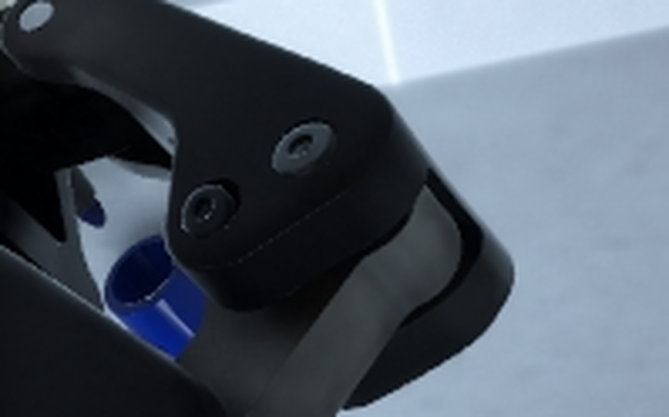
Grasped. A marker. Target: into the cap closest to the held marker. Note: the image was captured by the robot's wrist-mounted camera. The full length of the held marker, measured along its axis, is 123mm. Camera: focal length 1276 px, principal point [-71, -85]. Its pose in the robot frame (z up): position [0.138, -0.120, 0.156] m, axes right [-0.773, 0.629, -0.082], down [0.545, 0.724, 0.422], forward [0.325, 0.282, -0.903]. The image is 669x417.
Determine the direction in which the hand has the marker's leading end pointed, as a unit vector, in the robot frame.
[0.01, 1.00, -0.08]

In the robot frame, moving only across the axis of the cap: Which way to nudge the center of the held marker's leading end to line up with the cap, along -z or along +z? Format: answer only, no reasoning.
+z

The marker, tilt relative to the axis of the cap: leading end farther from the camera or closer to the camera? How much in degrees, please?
4° farther

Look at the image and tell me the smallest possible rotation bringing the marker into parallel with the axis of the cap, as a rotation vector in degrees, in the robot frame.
[5, 0, 0]

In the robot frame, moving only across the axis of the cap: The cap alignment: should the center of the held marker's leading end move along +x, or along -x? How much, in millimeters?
0.6 mm -x

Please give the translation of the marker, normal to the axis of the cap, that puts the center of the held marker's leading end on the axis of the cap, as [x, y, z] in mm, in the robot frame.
[-0.6, 0.0, 2.3]

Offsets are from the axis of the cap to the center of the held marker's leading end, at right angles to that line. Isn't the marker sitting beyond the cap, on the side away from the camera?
Yes

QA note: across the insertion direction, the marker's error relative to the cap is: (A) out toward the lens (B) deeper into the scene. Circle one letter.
B
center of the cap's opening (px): [143, 272]
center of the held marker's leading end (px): [103, 224]
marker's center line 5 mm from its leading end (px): [86, 207]
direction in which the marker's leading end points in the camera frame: [0.63, 0.69, 0.36]
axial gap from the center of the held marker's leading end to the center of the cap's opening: 11.0 mm
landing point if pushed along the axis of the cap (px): [139, 265]
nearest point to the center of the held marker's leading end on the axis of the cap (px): [106, 231]
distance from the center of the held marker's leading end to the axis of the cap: 2.4 mm
